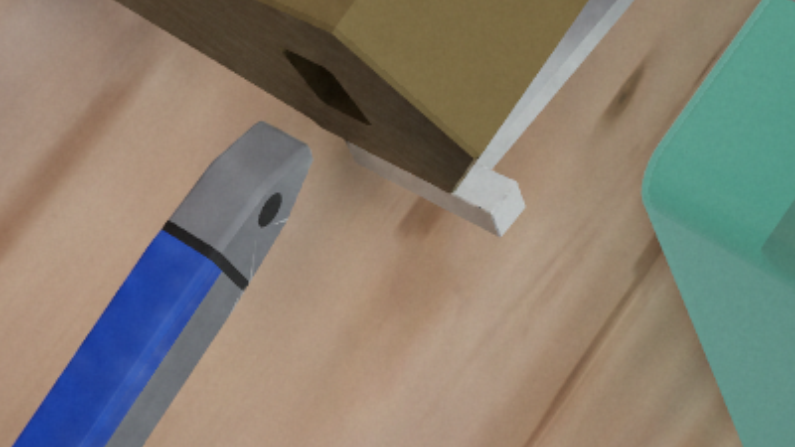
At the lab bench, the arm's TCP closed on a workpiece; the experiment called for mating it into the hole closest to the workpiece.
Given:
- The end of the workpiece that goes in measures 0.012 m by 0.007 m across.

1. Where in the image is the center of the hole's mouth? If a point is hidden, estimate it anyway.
(325, 87)
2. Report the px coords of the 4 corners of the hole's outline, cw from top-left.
(275, 44), (329, 69), (374, 128), (322, 102)
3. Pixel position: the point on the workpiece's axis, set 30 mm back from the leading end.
(126, 376)
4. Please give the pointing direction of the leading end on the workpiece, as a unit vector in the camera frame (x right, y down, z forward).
[0.56, -0.81, 0.16]
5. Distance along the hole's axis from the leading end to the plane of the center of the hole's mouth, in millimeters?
7.1 mm
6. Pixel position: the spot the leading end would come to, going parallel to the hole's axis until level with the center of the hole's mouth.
(326, 81)
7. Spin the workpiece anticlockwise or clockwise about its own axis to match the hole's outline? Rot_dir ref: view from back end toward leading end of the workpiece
anticlockwise
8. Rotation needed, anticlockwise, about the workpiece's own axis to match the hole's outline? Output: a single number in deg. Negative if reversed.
11.8
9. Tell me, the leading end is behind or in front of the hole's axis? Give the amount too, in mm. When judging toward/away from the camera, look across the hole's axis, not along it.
in front, 2.4 mm
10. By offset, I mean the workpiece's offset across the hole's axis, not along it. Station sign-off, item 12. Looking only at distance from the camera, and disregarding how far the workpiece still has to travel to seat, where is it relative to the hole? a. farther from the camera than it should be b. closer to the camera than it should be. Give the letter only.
b
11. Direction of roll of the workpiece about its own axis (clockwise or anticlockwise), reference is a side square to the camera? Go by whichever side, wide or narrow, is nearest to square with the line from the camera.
anticlockwise
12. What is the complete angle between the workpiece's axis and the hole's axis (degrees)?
2.1 degrees
